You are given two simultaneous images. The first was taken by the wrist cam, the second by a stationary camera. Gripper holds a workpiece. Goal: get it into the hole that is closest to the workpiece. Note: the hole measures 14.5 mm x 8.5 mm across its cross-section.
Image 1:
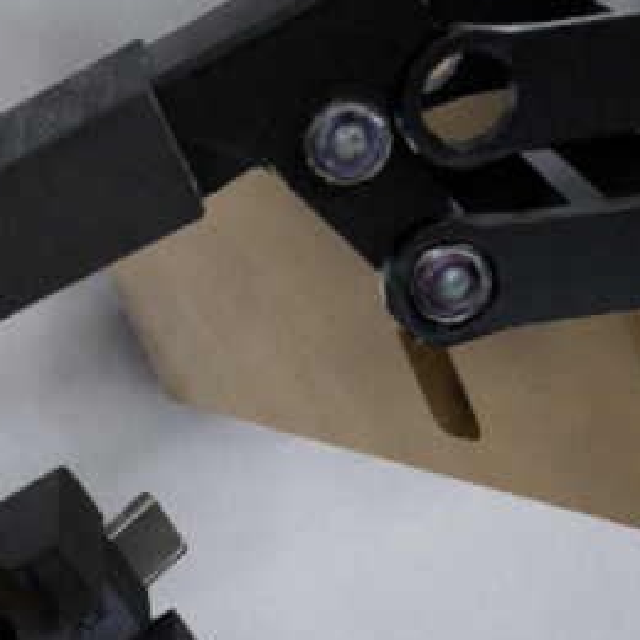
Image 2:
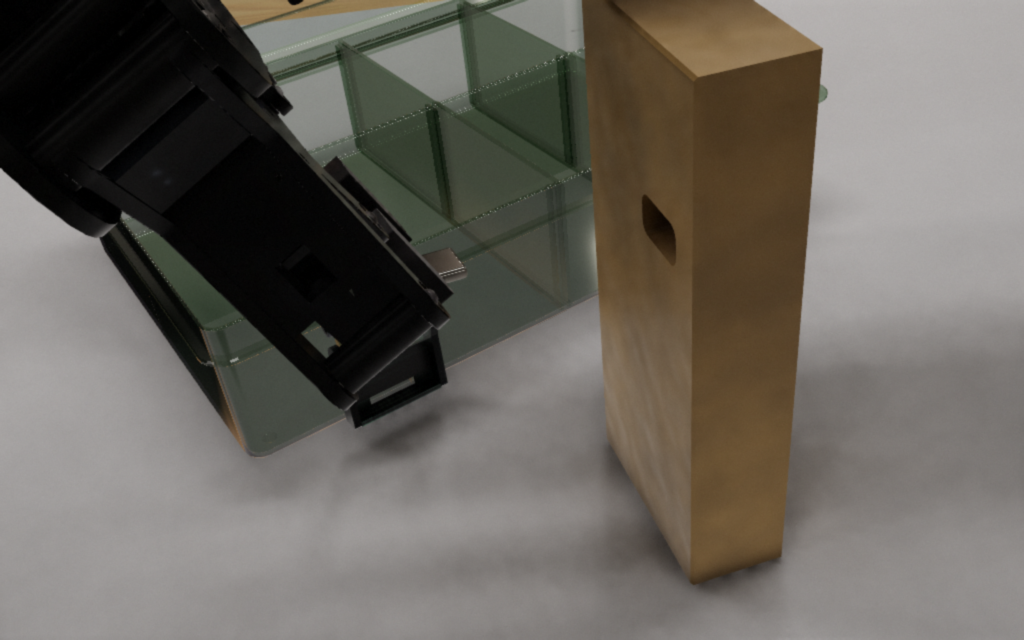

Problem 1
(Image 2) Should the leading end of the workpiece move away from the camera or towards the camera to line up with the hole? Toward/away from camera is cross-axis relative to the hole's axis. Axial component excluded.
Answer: Towards

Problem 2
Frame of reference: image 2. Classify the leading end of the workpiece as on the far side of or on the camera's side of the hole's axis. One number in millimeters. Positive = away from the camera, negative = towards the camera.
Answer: 4.2

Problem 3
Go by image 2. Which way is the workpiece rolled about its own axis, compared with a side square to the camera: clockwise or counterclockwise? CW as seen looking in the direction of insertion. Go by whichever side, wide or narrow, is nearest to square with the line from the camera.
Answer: Clockwise

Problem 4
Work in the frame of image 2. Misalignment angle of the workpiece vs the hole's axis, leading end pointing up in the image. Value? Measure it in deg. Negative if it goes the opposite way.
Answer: 2

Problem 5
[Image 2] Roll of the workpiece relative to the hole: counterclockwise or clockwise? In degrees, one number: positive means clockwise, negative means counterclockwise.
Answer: 1

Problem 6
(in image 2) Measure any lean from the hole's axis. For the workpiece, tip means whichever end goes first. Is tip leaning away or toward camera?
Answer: away

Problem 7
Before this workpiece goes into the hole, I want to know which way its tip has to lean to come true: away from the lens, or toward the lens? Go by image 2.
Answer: Toward the lens
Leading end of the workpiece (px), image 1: (166, 520)
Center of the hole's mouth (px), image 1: (439, 382)
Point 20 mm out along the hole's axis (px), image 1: (298, 482)
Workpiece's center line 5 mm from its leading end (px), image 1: (131, 552)
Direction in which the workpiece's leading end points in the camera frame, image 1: [0.72, -0.66, 0.21]
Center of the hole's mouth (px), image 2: (658, 229)
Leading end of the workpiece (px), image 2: (458, 261)
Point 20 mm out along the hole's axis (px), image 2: (550, 257)
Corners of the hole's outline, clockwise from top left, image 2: (641, 189), (675, 229), (675, 271), (642, 229)
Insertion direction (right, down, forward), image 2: [0.95, -0.25, 0.19]
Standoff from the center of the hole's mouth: 35.1 mm
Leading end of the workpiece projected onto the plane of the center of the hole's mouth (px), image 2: (646, 214)
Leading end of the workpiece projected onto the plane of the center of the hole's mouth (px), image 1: (423, 342)
